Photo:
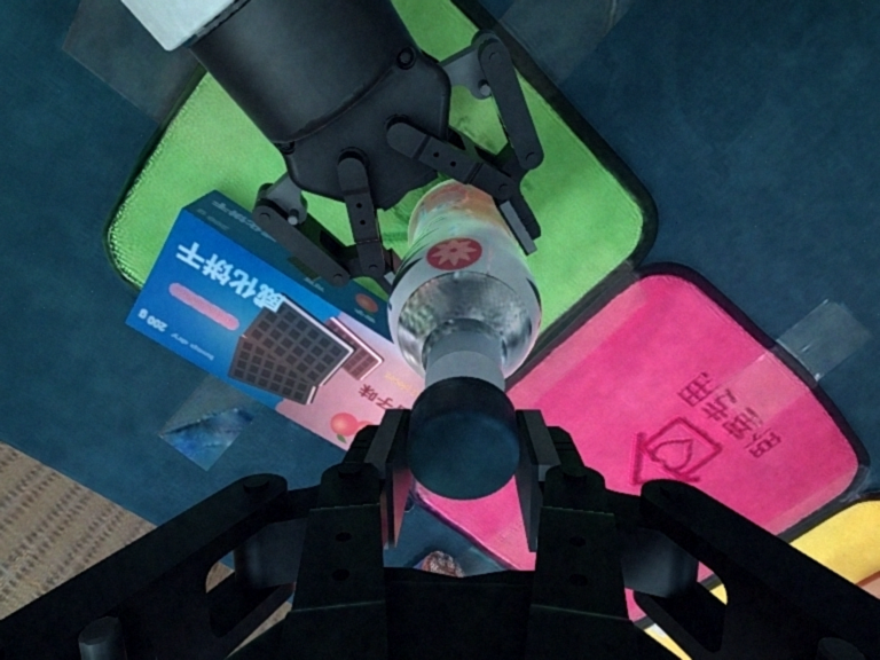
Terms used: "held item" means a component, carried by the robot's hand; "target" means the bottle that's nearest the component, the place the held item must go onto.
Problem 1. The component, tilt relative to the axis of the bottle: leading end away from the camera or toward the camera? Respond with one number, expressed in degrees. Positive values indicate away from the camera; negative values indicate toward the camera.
-0.4
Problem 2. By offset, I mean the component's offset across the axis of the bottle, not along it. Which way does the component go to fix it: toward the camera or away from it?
Away from the camera, 2 mm.
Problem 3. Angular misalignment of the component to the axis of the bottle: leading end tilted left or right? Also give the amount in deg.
Right, 0.6°
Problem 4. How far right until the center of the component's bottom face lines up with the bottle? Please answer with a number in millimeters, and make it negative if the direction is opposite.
1
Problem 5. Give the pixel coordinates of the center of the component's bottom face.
(463, 421)
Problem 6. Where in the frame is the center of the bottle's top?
(464, 386)
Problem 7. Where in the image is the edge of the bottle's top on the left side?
(424, 386)
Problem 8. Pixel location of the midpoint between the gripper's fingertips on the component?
(463, 449)
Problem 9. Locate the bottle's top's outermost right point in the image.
(505, 386)
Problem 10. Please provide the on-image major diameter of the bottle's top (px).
80 px
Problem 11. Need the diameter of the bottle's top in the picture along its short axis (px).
68 px
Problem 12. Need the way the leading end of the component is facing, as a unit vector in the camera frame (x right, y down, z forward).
[0.05, -0.44, 0.90]
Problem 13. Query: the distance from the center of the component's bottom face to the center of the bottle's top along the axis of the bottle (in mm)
22 mm
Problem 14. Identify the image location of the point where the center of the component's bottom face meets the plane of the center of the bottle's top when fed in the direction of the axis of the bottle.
(462, 382)
